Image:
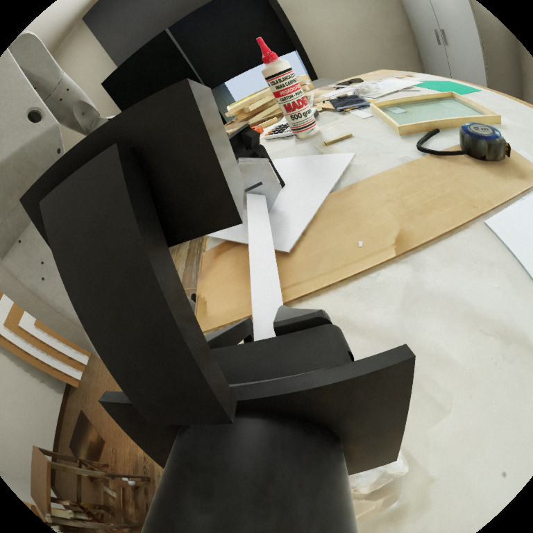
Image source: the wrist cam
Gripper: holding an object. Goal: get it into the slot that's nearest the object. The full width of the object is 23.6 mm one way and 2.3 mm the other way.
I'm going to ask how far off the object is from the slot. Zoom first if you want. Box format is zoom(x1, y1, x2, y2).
zoom(210, 140, 310, 240)
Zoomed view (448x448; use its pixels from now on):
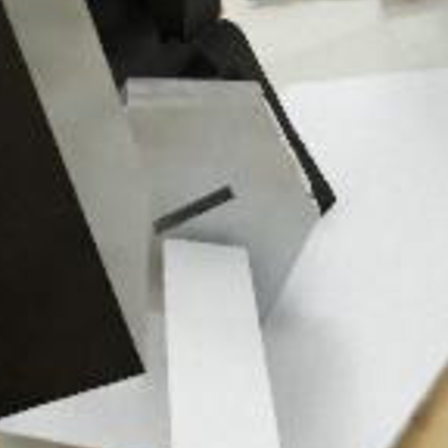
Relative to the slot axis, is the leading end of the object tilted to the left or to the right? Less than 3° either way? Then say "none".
none
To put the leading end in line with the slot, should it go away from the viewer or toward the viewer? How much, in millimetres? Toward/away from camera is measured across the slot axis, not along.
toward, 10.3 mm
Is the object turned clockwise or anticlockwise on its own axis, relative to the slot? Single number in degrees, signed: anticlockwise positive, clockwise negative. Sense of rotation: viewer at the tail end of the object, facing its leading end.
-36
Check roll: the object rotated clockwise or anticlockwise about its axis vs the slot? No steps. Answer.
clockwise
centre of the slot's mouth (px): [190, 211]
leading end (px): [204, 246]
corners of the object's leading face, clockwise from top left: [163, 238], [245, 248], [244, 255], [162, 245]
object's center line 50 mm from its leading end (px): [214, 343]
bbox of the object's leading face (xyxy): [162, 238, 245, 255]
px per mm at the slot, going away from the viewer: 3.1
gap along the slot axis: 3.2 mm
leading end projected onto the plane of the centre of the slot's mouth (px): [203, 241]
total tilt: 1°
